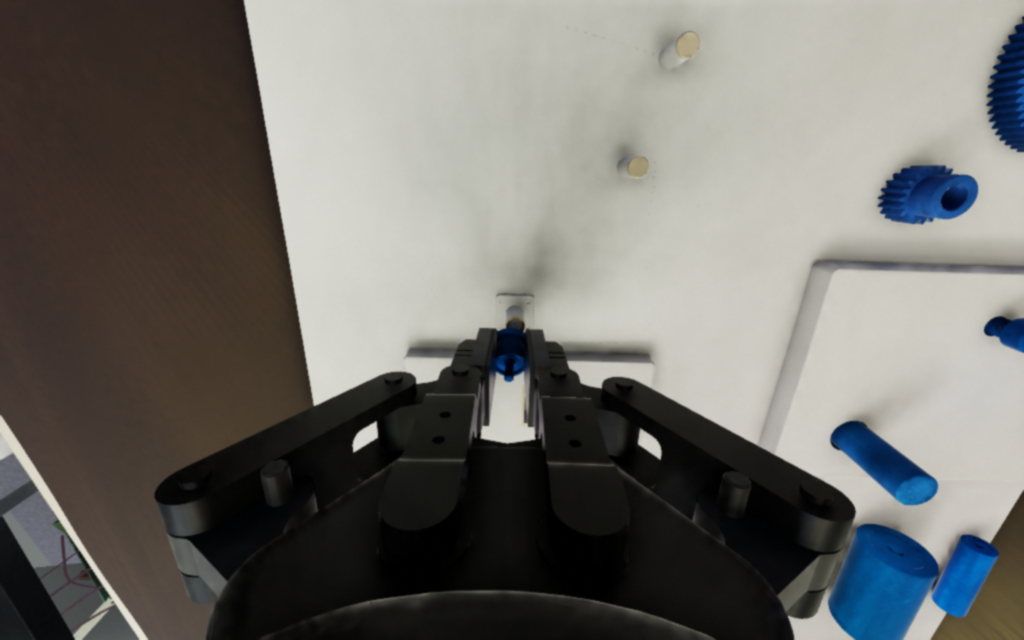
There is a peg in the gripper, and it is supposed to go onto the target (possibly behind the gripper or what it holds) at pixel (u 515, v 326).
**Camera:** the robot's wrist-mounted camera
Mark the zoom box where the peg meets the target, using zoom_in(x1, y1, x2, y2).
zoom_in(450, 280, 560, 390)
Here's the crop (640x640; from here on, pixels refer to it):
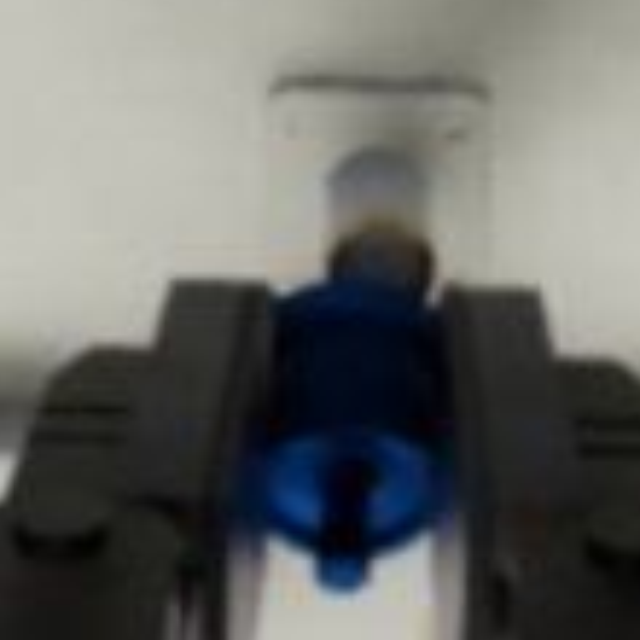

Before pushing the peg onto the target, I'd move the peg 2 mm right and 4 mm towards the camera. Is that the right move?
Not yet. Swing the peg's back end 20° towards the camera, pivoting on its leading end. Then make that move, and guide it straight on.
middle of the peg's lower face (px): (355, 344)
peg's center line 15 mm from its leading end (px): (348, 498)
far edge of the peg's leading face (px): (355, 413)
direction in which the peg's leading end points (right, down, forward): [0.03, -0.66, 0.75]
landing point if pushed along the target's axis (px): (355, 326)
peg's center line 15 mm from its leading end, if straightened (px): (353, 436)
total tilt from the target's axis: 20°
